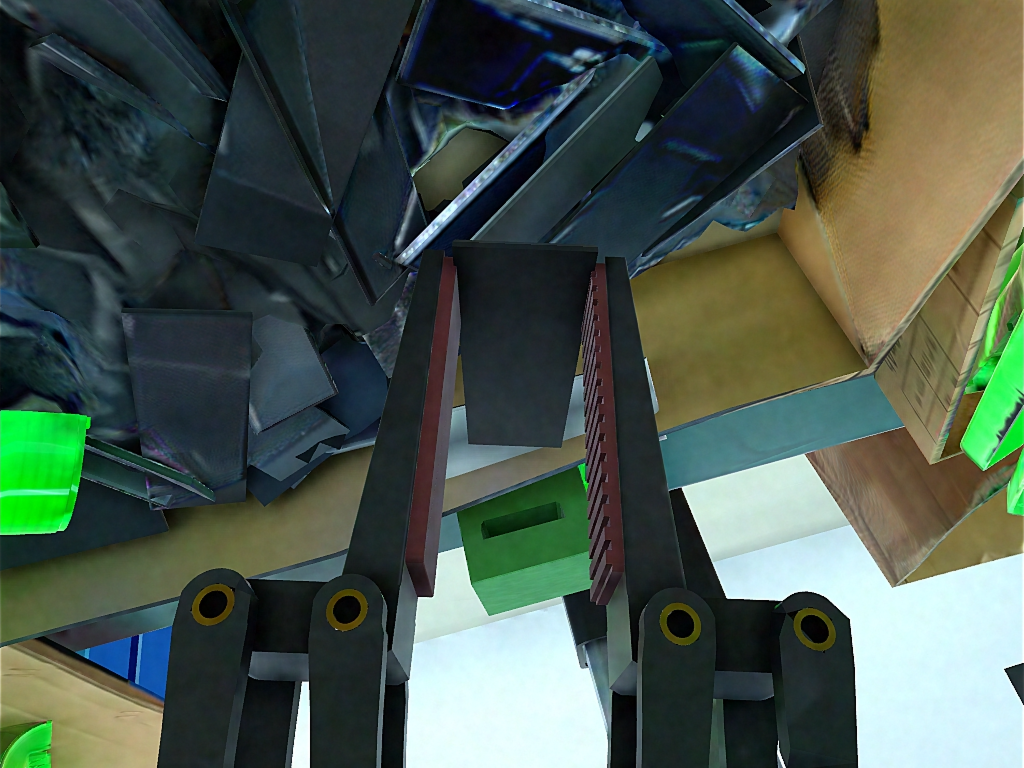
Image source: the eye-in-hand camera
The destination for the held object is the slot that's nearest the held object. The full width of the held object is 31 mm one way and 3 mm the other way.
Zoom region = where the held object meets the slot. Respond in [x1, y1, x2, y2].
[230, 120, 700, 590]
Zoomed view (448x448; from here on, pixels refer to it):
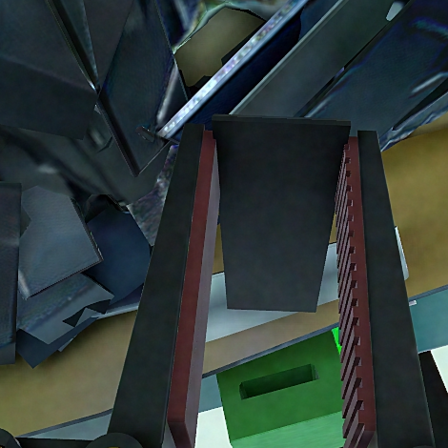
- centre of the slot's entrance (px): (278, 381)
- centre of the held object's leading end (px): (271, 307)
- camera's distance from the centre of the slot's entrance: 28.2 cm
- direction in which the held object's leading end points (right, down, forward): [-0.02, 0.53, 0.85]
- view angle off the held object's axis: 27°
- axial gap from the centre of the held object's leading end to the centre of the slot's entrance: 70.5 mm
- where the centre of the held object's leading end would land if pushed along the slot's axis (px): (287, 379)
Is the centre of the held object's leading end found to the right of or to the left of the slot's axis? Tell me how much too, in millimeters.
4.1 mm right
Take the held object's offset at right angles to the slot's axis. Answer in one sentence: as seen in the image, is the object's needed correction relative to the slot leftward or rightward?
Its needed correction is leftward.
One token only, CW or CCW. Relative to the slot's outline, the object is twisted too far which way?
CW
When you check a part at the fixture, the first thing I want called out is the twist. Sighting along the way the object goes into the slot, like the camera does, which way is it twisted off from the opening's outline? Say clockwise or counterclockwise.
clockwise
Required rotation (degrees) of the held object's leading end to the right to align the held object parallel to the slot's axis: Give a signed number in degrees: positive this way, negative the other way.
7
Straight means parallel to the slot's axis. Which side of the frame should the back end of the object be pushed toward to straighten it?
Left
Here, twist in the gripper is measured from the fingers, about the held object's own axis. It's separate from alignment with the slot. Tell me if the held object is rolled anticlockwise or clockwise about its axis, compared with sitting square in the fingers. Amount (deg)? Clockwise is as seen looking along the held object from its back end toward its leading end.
0°
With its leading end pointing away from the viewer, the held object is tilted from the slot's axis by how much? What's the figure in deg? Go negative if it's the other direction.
2
